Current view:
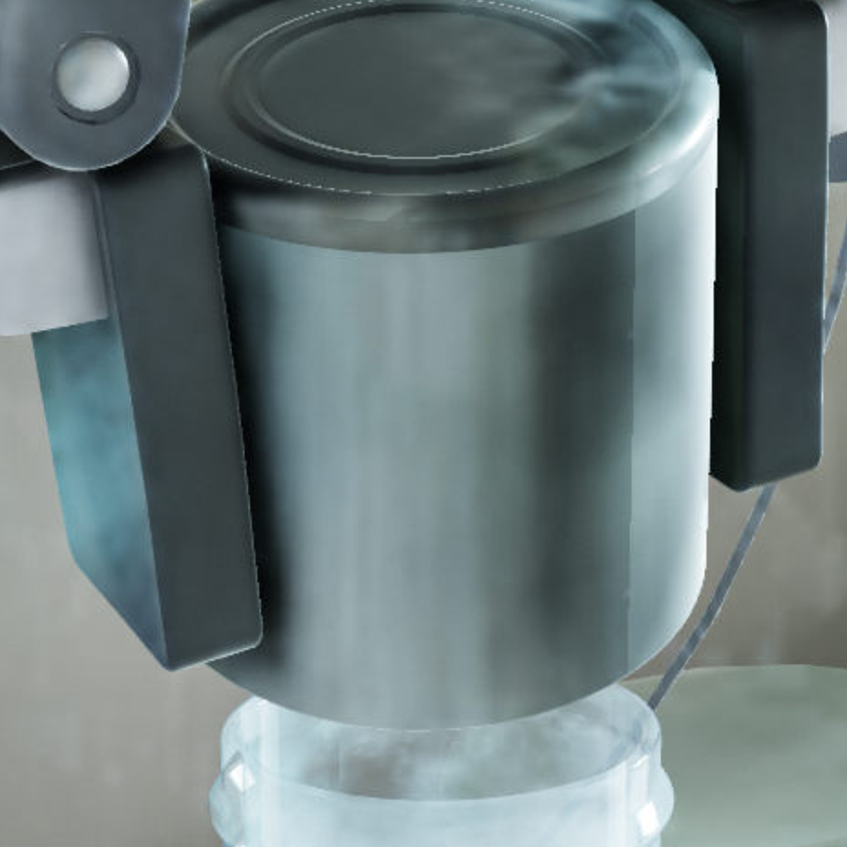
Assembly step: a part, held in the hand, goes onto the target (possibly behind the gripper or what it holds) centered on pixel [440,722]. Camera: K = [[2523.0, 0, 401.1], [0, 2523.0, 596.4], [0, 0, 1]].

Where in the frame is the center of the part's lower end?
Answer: x=428, y=557
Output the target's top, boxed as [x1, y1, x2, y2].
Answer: [220, 651, 663, 805]
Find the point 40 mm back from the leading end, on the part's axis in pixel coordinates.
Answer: x=420, y=91
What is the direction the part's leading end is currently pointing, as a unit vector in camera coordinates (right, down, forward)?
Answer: [0.02, 0.79, 0.62]
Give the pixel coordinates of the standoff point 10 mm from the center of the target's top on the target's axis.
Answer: x=440, y=601
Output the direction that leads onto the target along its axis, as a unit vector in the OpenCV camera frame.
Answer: [0.01, 0.95, 0.30]
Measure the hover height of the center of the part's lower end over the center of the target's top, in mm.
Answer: 12.8 mm
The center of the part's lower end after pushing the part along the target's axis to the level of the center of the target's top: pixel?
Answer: x=429, y=711
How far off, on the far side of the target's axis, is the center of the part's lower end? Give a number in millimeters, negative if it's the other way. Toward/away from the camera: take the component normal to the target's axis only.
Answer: 2.5
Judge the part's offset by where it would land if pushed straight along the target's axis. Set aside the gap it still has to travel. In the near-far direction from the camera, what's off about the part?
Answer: It's too far from the camera.
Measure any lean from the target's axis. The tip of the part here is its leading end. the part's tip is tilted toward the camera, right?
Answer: no
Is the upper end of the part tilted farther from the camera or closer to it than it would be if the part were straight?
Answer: closer
